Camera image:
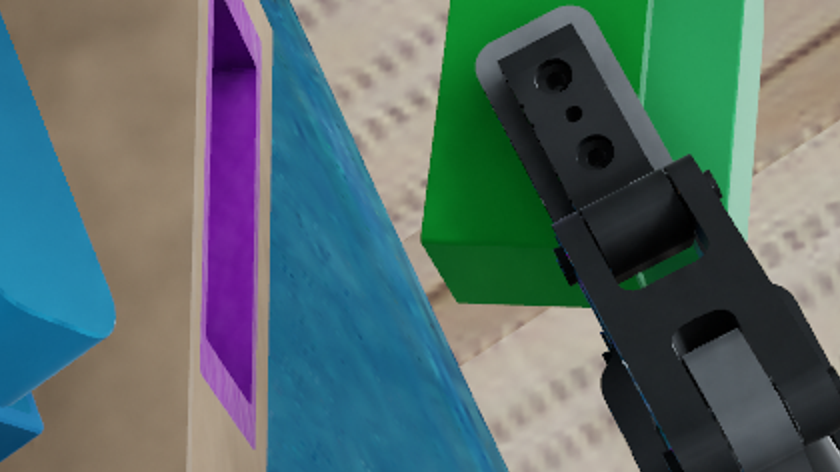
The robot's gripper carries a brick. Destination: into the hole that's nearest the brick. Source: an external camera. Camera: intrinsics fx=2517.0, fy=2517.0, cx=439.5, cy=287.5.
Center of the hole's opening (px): (233, 194)
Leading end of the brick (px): (458, 113)
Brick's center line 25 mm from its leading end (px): (596, 115)
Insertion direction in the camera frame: [-0.99, 0.06, 0.12]
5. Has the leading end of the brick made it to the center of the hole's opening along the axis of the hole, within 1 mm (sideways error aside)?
No
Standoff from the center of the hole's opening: 0.039 m
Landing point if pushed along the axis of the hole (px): (243, 128)
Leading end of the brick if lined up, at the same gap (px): (454, 179)
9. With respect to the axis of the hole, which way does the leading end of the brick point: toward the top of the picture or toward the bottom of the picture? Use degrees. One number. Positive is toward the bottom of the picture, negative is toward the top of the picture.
-5
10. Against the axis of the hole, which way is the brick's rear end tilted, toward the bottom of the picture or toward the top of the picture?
Down
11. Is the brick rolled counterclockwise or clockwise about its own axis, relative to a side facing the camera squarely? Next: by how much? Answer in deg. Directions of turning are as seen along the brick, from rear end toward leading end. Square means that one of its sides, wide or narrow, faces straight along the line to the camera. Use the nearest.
24 deg clockwise
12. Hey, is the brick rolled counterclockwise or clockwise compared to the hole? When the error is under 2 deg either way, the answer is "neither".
neither
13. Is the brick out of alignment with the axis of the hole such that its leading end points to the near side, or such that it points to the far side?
Far side
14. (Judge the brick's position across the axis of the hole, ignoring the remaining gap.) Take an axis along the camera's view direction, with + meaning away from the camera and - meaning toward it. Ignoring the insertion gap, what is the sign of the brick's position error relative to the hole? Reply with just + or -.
+
